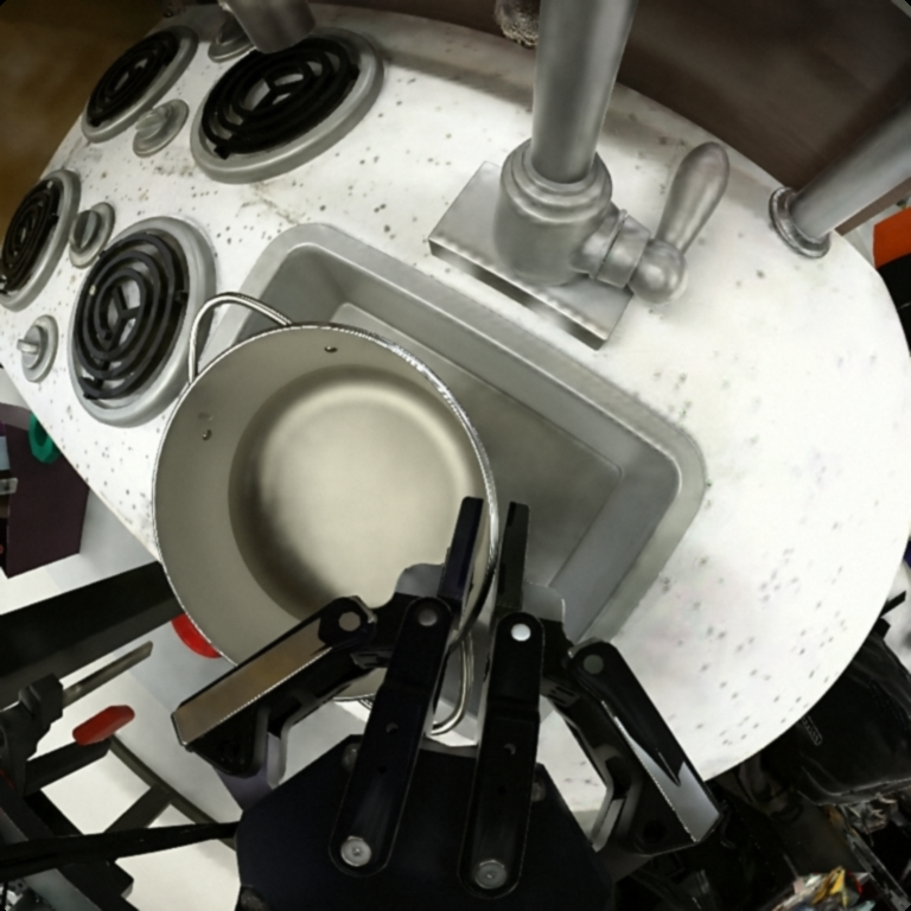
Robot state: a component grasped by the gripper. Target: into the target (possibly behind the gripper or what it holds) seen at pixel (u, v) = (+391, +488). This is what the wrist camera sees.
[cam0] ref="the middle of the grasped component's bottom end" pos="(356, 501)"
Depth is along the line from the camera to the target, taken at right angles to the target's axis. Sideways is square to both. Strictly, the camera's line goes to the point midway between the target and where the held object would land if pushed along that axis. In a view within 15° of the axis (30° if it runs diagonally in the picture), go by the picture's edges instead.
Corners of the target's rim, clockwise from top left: (296, 236), (691, 471), (502, 731), (162, 494)
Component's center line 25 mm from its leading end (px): (335, 508)
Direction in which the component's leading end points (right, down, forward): [0.12, -0.01, 0.99]
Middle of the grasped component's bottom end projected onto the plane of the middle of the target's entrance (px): (360, 500)
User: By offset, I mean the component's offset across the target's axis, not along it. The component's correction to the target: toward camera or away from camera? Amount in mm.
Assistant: Toward camera, 16 mm.
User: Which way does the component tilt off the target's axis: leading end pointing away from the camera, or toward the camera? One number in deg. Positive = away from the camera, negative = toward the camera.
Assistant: 0
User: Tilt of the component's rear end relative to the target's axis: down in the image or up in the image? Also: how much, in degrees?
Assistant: Up, 2 deg
